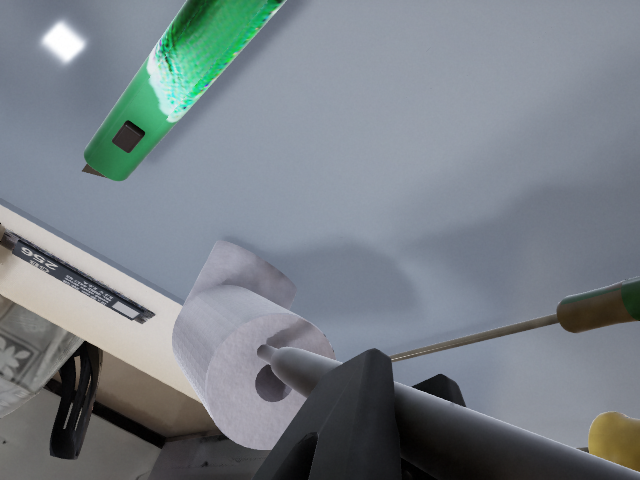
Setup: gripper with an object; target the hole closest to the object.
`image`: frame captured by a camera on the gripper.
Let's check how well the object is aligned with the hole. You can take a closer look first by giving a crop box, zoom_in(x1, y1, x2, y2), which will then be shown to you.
zoom_in(160, 270, 370, 480)
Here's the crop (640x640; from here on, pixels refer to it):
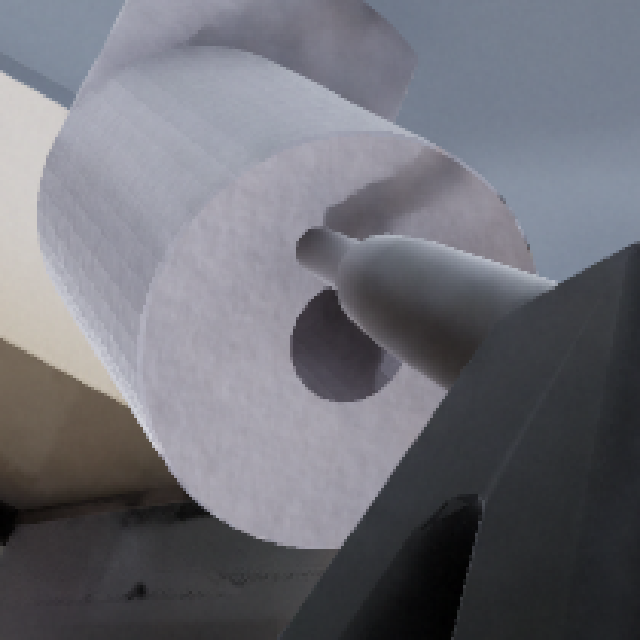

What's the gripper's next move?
Swing the object's tail end 5° down in the image, pivoting on its leading end. Shift the object 4 mm right and 9 mm down in the image. Then guide it straight in.

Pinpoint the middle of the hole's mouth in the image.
(350, 341)

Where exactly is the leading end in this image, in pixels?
(318, 250)

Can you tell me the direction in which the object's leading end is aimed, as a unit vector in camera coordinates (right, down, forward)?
[-0.35, 0.04, 0.94]

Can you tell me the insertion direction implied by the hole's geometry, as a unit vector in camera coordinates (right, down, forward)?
[-0.36, -0.06, 0.93]

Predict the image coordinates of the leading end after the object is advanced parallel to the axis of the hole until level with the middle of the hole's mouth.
(307, 242)
